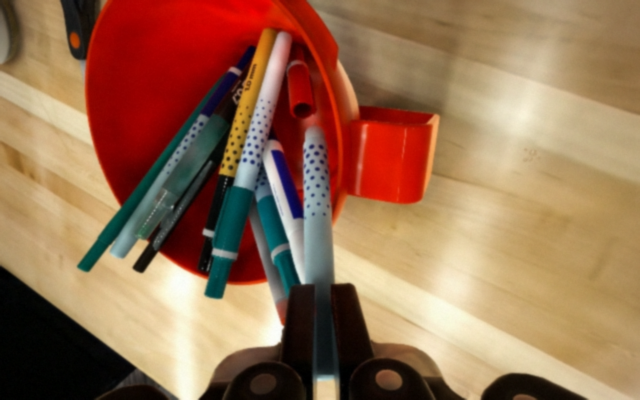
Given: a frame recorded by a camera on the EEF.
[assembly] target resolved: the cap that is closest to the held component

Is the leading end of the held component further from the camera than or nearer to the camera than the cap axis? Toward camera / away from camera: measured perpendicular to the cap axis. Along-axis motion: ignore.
nearer

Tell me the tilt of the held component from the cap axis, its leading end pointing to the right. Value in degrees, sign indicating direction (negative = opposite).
+4

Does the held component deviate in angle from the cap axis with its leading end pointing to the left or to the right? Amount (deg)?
right, 4°
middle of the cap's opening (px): (302, 110)
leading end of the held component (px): (314, 121)
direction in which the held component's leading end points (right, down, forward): [-0.03, -0.81, 0.59]
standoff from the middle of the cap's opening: 15 mm
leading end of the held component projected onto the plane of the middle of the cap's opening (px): (311, 99)
